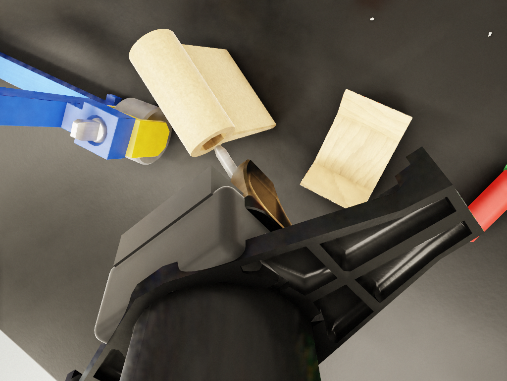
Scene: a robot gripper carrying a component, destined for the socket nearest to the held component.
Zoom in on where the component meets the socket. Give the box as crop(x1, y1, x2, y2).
crop(160, 100, 260, 200)
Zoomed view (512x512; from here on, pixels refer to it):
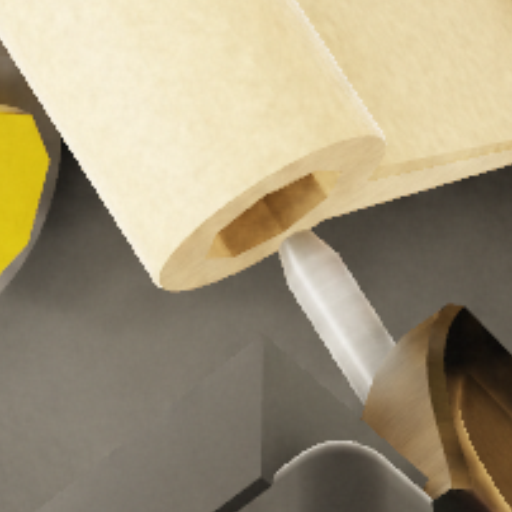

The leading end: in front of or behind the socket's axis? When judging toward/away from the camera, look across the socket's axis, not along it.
behind

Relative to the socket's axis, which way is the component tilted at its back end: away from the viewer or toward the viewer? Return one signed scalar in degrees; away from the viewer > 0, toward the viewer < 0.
-0.7

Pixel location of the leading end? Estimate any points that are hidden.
(292, 237)

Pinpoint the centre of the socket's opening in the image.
(273, 215)

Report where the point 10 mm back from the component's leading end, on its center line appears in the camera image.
(344, 319)

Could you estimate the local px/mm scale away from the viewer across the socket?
2.5

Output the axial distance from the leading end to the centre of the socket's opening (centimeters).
0.23

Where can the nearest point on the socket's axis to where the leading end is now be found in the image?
(285, 234)

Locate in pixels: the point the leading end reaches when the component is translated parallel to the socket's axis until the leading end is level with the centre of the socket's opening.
(280, 219)
